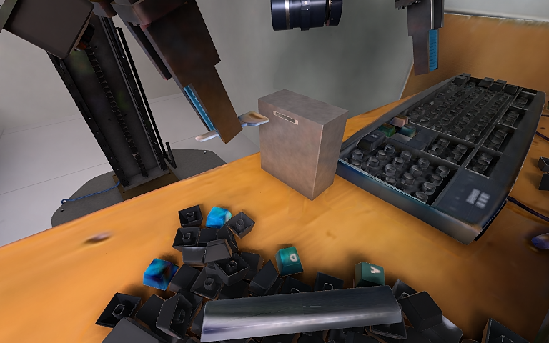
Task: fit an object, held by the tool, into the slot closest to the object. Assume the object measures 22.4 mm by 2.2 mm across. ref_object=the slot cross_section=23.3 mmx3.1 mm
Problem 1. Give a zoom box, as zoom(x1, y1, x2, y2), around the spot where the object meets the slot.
zoom(150, 30, 320, 200)
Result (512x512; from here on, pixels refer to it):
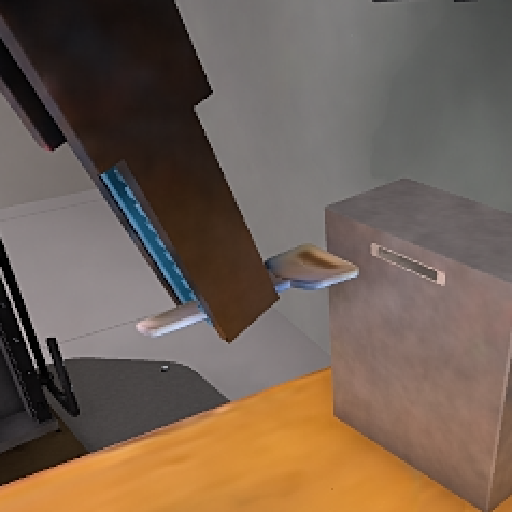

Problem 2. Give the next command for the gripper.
Move the object 10 mm toward the bottom of the picture and 6 mm toward the viewer. Then push it straight in.

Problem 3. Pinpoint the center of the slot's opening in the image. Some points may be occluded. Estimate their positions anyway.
[406, 263]

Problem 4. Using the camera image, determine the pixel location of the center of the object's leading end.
[334, 256]

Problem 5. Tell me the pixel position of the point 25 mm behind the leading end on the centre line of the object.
[262, 284]

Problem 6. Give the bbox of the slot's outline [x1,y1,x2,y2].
[377, 246, 437, 281]

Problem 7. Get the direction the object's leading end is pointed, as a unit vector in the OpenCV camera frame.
[0.69, -0.42, 0.59]

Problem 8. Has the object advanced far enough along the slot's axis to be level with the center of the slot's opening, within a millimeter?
no

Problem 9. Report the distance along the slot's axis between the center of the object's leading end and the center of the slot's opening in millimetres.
19 mm

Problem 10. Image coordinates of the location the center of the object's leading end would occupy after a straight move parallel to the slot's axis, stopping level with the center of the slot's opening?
[381, 237]
